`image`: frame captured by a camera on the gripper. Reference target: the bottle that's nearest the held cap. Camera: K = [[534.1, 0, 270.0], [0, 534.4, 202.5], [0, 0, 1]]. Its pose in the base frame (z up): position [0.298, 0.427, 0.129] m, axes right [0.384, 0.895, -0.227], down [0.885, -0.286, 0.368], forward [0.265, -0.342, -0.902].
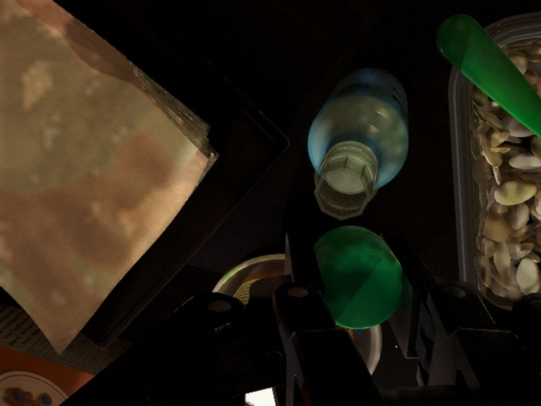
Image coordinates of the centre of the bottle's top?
[342, 194]
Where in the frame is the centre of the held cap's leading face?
[348, 265]
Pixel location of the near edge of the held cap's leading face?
[356, 225]
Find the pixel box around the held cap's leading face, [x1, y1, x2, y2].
[307, 225, 389, 302]
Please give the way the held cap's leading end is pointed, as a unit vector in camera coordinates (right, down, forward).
[-0.04, -0.24, 0.97]
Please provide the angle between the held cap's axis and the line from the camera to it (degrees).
23 degrees
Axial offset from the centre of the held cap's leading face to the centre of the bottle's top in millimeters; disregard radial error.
38 mm
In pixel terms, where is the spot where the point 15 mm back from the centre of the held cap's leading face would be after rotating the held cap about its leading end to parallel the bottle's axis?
[343, 290]
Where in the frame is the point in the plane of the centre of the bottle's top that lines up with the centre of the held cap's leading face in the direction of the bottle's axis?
[358, 215]
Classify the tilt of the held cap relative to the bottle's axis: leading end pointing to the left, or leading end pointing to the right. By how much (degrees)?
left, 13 degrees
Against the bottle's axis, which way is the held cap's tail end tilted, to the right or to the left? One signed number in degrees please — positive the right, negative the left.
+13
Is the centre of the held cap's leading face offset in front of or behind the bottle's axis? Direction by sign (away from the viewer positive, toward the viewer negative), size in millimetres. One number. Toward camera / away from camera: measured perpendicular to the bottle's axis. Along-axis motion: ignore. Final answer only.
+7
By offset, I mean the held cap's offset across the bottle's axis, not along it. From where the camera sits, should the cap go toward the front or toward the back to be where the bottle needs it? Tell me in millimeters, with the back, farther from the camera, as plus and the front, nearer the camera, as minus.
-7 mm
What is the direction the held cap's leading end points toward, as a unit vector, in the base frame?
[0.03, -0.30, -0.95]
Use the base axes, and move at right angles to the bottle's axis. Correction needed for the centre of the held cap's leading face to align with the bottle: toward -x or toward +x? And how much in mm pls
-x, 10 mm
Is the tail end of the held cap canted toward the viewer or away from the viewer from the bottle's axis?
toward
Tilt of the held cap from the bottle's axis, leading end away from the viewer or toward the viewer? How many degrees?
away, 11 degrees
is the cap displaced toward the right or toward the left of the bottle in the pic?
toward the right
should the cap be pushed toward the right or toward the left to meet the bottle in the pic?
toward the left
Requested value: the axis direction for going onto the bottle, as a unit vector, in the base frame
[0.00, 0.00, -1.00]
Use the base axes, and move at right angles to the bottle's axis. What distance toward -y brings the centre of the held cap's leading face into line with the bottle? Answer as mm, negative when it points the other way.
+3
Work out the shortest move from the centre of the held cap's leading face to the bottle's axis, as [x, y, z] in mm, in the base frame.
[-9.9, -2.8, 0.0]
